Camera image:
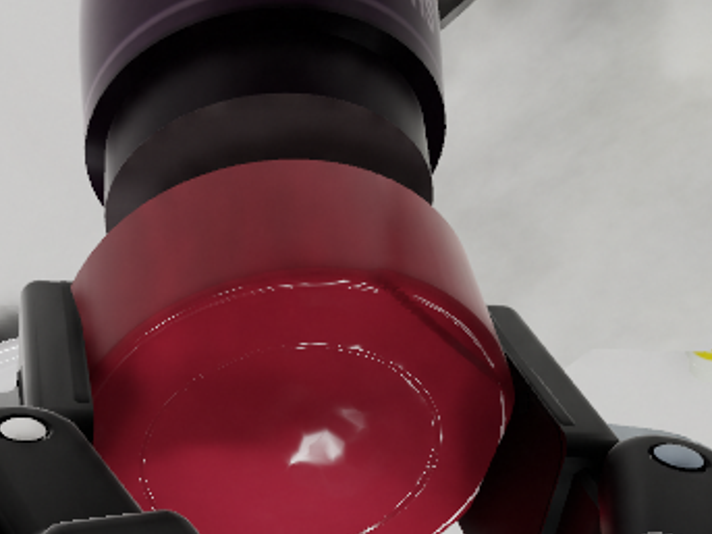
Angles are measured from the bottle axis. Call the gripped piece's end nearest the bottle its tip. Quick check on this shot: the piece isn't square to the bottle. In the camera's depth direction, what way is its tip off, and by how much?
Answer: Away from the camera, 12°

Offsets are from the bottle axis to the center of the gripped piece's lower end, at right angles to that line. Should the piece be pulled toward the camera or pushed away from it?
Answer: pushed

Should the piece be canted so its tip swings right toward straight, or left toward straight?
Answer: Right

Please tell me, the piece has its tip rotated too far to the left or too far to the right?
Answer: Too far to the left.

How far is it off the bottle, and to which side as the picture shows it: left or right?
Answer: 1 mm to the left

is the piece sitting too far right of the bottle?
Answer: no
